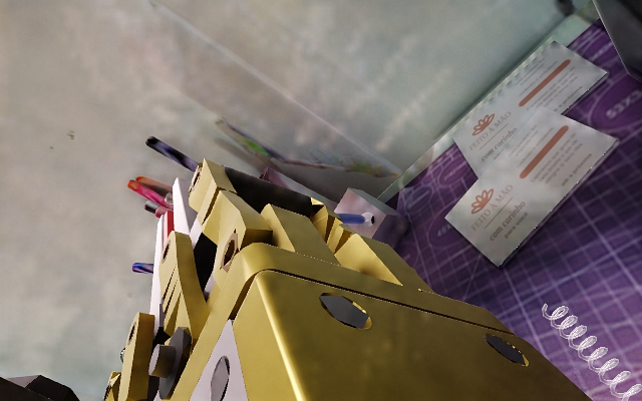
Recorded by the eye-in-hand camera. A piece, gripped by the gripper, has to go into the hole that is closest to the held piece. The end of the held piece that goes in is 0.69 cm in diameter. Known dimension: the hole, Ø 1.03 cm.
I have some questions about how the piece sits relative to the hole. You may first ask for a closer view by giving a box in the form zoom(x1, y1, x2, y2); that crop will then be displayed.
zoom(310, 180, 420, 290)
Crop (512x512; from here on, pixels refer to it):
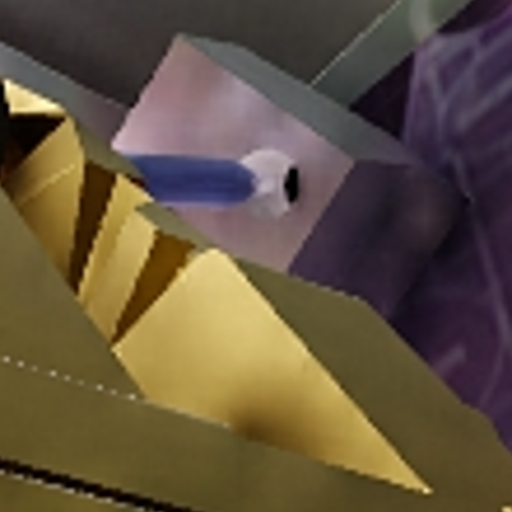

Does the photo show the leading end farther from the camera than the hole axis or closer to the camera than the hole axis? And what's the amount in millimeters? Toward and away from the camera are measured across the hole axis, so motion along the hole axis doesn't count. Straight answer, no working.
closer, 1.6 mm
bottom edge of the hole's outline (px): (265, 219)
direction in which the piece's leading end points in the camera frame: [0.53, 0.06, 0.85]

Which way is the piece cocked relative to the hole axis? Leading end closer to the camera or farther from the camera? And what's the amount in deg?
closer, 5.1 deg

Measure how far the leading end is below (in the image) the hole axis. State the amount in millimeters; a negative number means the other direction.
0.1
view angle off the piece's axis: 25.7 deg
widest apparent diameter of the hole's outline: 70 px
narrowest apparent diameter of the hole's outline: 64 px
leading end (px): (271, 185)
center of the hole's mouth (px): (266, 183)

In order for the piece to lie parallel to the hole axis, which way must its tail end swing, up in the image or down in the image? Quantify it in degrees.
down, 0.2 deg
